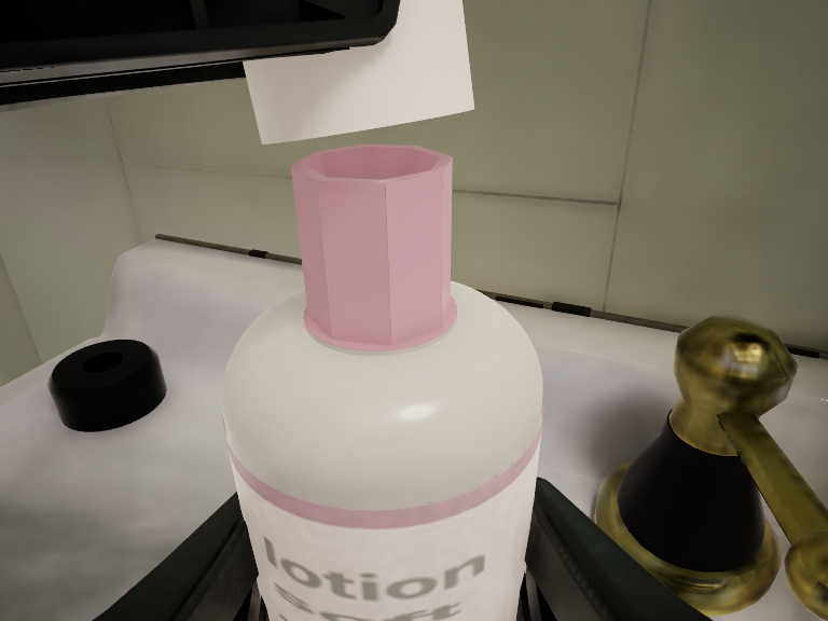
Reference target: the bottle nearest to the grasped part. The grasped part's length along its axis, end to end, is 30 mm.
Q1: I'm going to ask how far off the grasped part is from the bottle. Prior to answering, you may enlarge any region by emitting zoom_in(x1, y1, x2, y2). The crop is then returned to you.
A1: zoom_in(220, 0, 540, 320)
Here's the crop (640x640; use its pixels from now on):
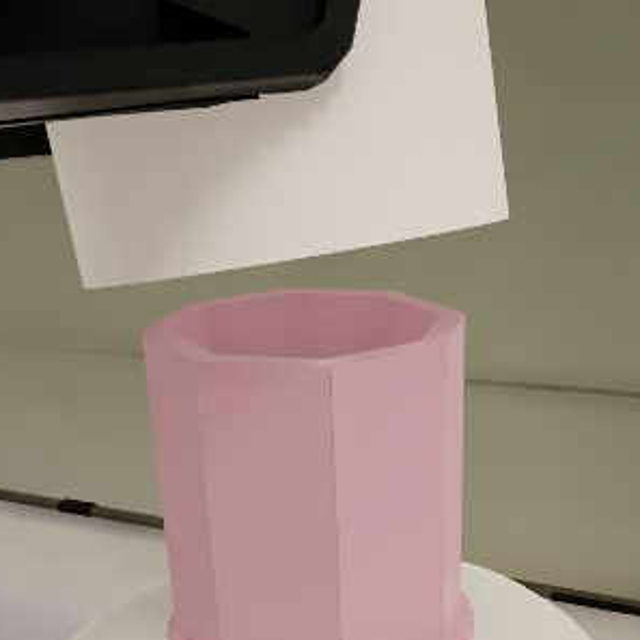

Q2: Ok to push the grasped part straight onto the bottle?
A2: No. Swing the grasped part's tail end 7 degrees right and 9 degrees towards the camera, pivoting on its leading end. Then push it straight on.

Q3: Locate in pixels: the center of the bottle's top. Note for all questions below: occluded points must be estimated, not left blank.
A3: [304, 322]

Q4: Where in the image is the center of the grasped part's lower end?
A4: [297, 251]

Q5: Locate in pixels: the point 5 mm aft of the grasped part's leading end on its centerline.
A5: [280, 156]

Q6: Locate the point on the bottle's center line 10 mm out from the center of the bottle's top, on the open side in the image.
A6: [293, 134]

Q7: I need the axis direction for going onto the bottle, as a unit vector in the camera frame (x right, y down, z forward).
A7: [0.02, 0.88, 0.47]

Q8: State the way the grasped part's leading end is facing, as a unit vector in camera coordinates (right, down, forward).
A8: [0.15, 0.93, 0.33]

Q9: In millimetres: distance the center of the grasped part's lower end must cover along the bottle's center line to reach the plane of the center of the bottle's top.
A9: 4 mm

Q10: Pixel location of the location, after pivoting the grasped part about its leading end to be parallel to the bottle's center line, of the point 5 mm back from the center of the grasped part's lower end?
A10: [291, 155]

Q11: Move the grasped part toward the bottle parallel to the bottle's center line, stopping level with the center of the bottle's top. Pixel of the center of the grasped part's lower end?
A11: [301, 323]

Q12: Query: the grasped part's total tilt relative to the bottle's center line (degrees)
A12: 11 degrees
